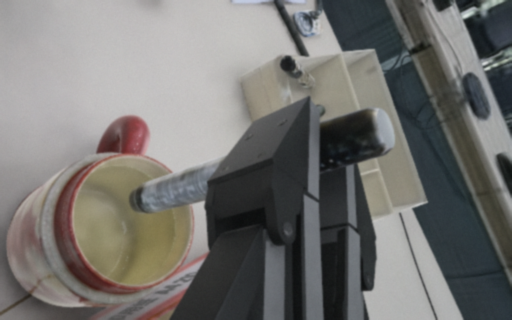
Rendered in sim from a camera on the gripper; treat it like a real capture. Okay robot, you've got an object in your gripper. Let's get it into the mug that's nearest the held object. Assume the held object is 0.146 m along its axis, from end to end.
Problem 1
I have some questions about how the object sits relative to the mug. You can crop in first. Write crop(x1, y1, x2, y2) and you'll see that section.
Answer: crop(0, 20, 300, 320)
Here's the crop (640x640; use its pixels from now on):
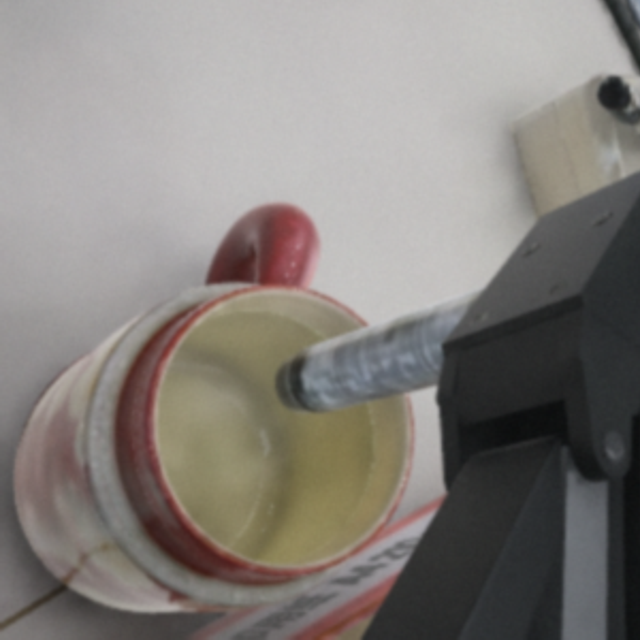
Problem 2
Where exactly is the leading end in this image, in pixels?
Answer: [298, 385]
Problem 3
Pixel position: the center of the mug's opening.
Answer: [298, 422]
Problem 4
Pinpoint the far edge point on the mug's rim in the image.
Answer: [399, 379]
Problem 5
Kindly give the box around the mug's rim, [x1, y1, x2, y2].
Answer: [158, 292, 409, 565]
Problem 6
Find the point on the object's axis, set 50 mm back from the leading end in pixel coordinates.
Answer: [417, 350]
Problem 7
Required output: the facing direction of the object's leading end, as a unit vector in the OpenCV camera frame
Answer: [-0.74, 0.23, 0.63]
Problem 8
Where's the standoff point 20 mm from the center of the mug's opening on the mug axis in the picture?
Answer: [338, 407]
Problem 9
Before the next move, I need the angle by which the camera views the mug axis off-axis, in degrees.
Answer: 31 deg
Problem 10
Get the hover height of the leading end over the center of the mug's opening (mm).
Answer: 4.2 mm
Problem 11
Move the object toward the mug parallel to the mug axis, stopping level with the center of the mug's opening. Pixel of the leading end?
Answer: [290, 388]
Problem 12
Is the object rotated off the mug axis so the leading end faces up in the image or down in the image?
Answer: up
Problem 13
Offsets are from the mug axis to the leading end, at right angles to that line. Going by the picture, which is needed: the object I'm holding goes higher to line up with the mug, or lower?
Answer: lower
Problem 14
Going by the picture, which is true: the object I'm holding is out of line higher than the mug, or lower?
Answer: higher
